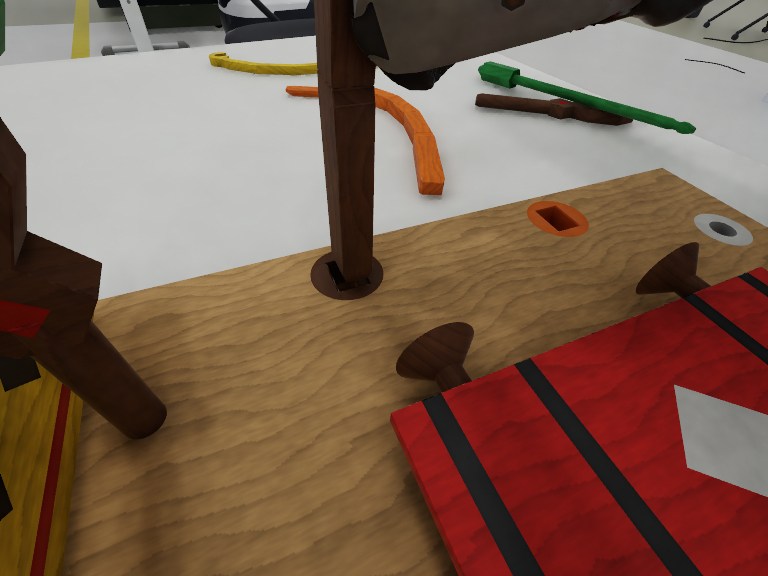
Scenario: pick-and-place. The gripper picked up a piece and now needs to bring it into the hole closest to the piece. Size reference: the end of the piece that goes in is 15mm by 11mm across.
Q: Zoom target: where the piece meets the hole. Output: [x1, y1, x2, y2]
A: [230, 110, 440, 320]
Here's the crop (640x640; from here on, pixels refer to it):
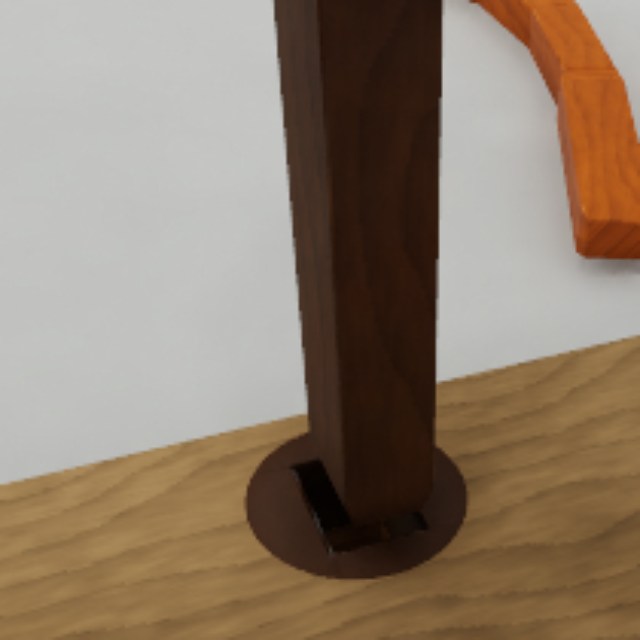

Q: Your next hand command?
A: Move the piece 1.8 mm to the left and 0.7 mm further from the camera. Then push it straight in.

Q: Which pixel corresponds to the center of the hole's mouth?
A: (356, 496)

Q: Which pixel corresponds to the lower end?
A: (371, 487)

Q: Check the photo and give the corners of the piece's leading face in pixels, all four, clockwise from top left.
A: (318, 462), (388, 445), (426, 512), (352, 532)

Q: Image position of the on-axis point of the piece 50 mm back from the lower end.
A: (357, 90)

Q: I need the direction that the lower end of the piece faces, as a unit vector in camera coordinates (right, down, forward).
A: [-0.04, 0.70, 0.71]

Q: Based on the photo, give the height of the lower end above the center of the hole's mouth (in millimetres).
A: 2.3 mm

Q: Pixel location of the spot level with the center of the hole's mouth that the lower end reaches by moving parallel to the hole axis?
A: (371, 500)

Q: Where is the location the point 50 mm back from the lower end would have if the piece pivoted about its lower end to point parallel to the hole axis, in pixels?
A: (361, 98)
